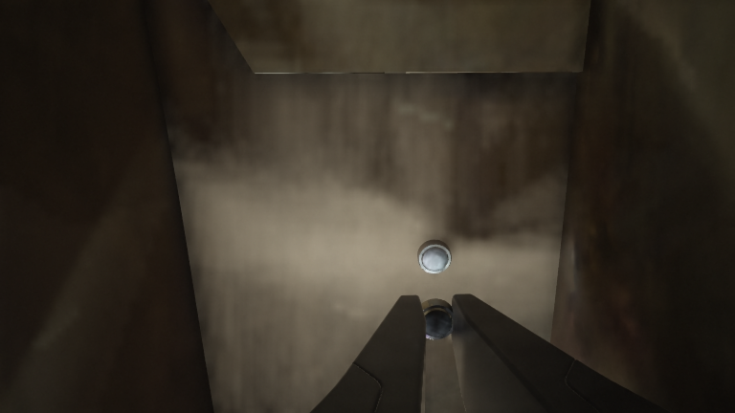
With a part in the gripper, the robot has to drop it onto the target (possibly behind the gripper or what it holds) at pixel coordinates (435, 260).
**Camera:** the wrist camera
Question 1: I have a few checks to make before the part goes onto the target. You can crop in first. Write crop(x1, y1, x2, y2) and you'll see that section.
crop(370, 230, 500, 360)
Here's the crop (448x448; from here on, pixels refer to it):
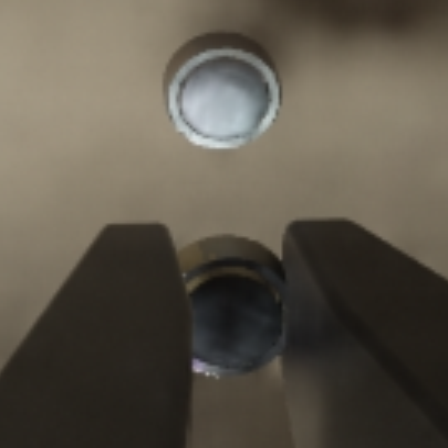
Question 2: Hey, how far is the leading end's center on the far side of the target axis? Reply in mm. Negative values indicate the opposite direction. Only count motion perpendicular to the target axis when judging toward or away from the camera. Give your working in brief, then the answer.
Leading end at (222, 294), target at (224, 102)
Gap along the axis ≈ 20.5 mm
Pushed straight on, it lands at (195, 149)
Its miss has a component of 40.8 px away from the camera
Scale that way ≈ 12.02 px/mm
Offset = 40.8 / 12.02 = 3.4 mm
Final answer: +3.4
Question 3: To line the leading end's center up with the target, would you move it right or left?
Right
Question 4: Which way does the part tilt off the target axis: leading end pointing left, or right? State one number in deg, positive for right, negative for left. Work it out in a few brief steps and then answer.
Leading end at (222, 294)
10 mm back along its center line: (244, 376)
If it were straight, that would be at (239, 386)
The difference has a component of 7.0 px right
At about 17.29 px/mm, that's 7.0 / 17.29 = 0.4 mm
Its back end leans asin(0.4 / 10) = 2° that way, so its leading end points left
Final answer: -2
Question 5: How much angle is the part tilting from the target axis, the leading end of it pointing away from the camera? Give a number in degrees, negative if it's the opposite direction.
+3
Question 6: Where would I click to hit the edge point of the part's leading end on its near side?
(209, 233)
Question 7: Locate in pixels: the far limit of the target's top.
(235, 153)
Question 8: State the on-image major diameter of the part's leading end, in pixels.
138 px
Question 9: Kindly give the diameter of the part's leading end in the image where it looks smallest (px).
123 px
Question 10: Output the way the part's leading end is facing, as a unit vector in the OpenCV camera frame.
[0.01, -0.26, 0.97]
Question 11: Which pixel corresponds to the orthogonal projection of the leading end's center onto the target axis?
(257, 241)
